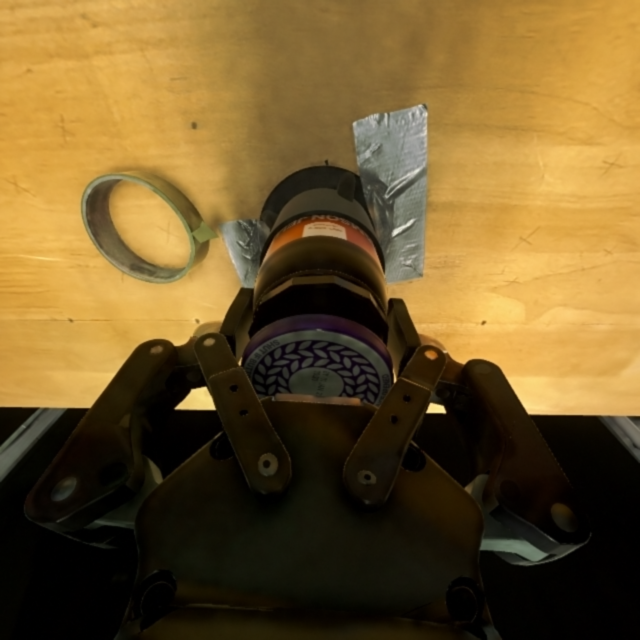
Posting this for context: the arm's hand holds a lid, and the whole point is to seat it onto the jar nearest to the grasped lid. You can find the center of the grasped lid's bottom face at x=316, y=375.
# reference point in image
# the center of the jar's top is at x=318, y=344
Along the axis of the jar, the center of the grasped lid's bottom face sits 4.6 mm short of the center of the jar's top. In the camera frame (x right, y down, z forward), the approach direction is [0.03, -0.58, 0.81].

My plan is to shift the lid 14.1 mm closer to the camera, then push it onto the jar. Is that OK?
Yes. It's already straight, so go ahead.
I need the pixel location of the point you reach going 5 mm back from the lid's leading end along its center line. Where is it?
x=316, y=383
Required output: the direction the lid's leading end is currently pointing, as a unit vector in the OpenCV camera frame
[0.03, -0.58, 0.82]
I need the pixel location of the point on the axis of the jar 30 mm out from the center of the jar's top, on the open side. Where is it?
x=316, y=402
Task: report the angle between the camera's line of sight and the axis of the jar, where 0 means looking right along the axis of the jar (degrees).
41
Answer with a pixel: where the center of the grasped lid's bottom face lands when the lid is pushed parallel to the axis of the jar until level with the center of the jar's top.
x=317, y=367
